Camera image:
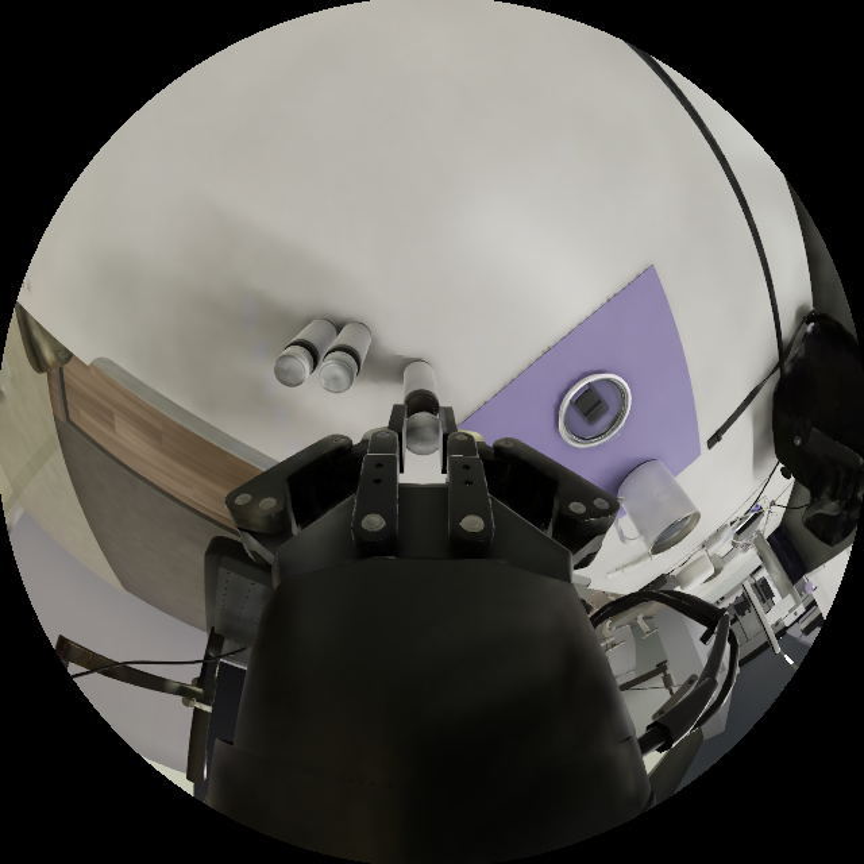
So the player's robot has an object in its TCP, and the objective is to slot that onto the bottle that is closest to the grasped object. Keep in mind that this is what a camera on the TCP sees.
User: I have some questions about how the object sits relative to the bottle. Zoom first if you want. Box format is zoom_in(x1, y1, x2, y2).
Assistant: zoom_in(350, 320, 490, 460)
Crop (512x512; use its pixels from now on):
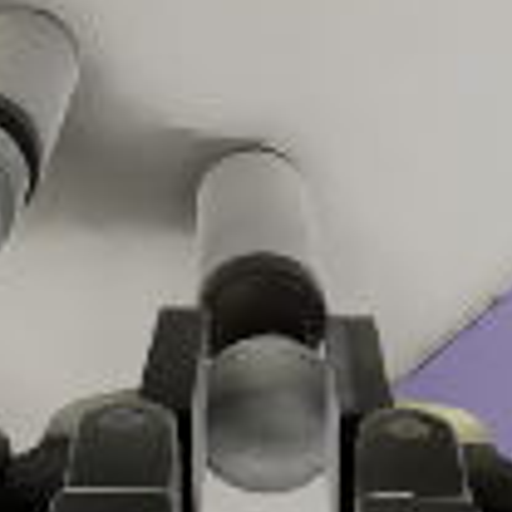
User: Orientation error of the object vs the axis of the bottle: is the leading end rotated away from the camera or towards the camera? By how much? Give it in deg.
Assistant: 2.2° towards
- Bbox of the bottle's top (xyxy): [216, 312, 310, 392]
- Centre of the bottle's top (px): (264, 353)
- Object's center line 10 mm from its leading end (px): (267, 430)
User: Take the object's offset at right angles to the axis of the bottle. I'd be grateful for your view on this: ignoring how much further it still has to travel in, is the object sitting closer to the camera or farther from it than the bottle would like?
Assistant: closer
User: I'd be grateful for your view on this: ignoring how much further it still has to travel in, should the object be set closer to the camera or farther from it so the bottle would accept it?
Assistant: farther
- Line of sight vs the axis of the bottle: 32.4°
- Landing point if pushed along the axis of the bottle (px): (264, 343)
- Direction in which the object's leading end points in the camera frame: [-0.01, -0.61, 0.79]
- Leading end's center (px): (268, 391)
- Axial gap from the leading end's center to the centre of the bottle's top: 14 mm
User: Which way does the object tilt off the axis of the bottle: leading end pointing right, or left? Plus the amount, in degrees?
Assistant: 3.2° right
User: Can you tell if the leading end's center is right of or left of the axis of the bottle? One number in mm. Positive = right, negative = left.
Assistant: 0
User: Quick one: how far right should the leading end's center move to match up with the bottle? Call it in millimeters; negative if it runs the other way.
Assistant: 0
